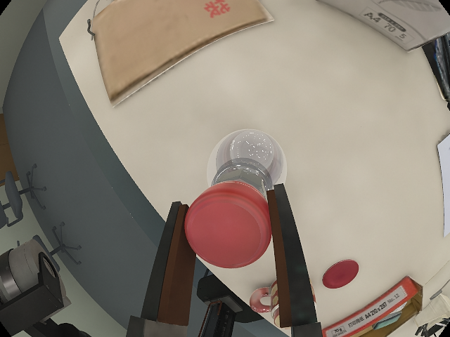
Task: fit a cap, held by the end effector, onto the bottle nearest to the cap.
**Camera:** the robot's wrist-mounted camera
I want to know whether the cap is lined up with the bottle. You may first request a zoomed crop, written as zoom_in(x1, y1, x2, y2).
zoom_in(180, 150, 290, 260)
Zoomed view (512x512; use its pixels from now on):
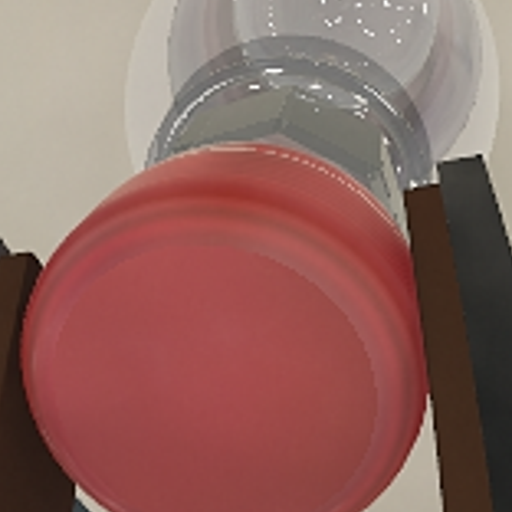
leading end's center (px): (247, 311)
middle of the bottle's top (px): (268, 257)
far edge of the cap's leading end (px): (204, 450)
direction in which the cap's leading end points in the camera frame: [0.19, -0.12, 0.97]
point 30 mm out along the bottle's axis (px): (212, 442)
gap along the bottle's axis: 4 mm
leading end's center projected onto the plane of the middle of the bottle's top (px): (253, 294)
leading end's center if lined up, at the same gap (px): (264, 273)
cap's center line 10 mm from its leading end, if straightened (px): (230, 365)
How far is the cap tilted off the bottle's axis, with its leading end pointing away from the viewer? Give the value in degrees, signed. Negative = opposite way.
5
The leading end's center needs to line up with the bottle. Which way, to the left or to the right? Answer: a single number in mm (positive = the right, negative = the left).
0
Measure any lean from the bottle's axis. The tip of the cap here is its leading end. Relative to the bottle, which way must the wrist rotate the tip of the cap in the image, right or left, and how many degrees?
Left, 2 degrees
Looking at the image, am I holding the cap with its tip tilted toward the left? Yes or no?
No
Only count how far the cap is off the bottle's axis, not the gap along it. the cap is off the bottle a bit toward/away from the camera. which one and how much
away, 4 mm
